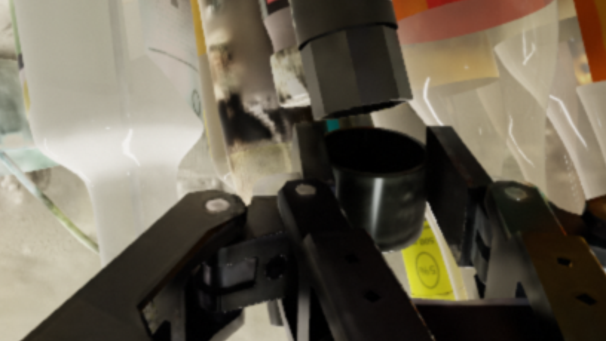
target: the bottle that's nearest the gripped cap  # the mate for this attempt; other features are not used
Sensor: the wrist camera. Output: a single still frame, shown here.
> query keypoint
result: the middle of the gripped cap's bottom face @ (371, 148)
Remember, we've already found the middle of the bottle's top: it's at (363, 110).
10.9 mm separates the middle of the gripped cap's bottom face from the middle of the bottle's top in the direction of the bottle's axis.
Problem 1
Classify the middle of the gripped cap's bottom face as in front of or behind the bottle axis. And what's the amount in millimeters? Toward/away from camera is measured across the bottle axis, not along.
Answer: Hard to tell from this view: somewhere between 5.0 mm in front and 14.0 mm behind. I'd look again from closer, or from another side.
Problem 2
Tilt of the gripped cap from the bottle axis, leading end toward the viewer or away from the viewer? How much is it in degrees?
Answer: toward, 28°
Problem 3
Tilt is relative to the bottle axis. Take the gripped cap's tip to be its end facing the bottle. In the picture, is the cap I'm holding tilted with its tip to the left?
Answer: No
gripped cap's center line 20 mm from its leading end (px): (367, 210)
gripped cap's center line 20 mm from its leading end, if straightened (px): (387, 220)
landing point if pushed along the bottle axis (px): (363, 110)
